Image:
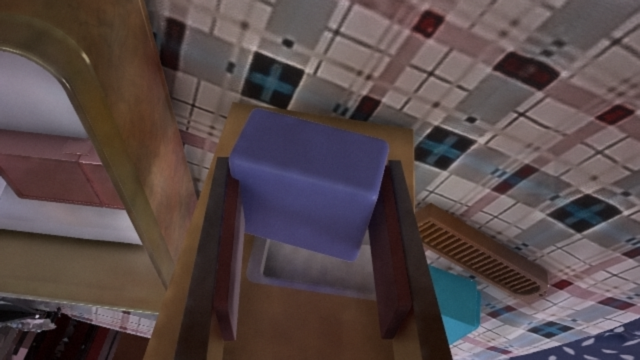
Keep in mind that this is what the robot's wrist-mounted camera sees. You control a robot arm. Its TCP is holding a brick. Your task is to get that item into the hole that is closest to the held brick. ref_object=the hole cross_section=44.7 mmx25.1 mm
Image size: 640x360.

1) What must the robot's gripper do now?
Swing the brick's rear end 3 deg farther from the camera, pivoting on its leading end. Roll it 8 deg counterclockwise, as seen from its rear end. Shift the brick 9 mm right. Then slide it straight in.

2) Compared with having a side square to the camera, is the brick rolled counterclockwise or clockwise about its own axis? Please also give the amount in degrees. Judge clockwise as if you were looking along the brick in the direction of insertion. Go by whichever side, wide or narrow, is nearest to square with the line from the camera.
Clockwise, 11 deg

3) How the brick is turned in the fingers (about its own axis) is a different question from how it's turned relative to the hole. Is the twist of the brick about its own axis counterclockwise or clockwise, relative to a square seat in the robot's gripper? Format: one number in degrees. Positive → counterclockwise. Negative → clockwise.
-17
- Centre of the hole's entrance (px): (326, 253)
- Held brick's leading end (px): (304, 223)
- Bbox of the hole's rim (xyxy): [258, 215, 388, 295]
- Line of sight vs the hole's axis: 29 deg
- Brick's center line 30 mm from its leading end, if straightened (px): (311, 165)
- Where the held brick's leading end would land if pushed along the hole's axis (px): (301, 249)
